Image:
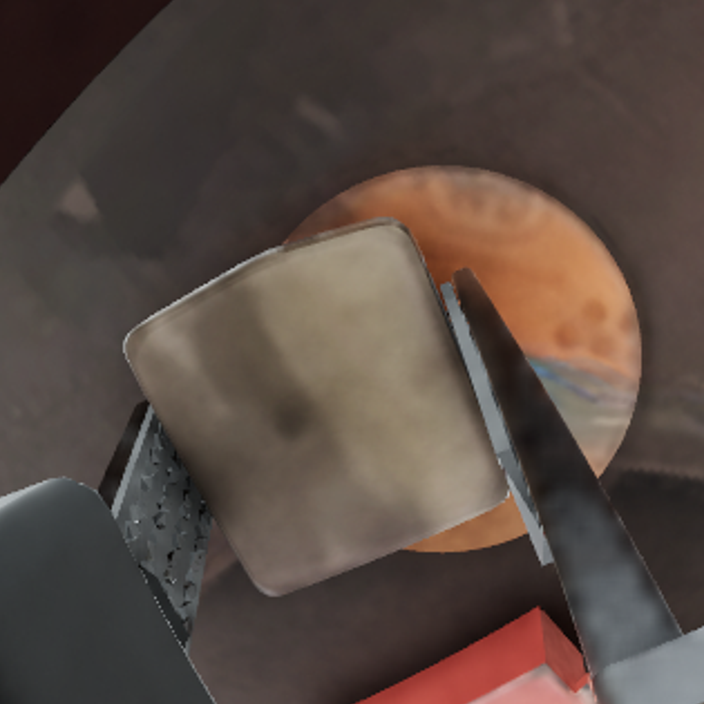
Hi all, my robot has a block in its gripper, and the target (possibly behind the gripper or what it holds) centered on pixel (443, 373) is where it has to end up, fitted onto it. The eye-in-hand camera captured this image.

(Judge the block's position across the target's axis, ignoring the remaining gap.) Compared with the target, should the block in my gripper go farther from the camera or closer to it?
It should go closer to the camera.
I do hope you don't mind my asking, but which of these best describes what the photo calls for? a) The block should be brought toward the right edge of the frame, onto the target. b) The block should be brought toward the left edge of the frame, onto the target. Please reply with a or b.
a
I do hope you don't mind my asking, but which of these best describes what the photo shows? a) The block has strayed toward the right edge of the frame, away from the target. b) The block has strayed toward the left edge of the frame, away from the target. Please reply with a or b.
b
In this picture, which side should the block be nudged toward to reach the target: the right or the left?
It should be nudged toward the right.
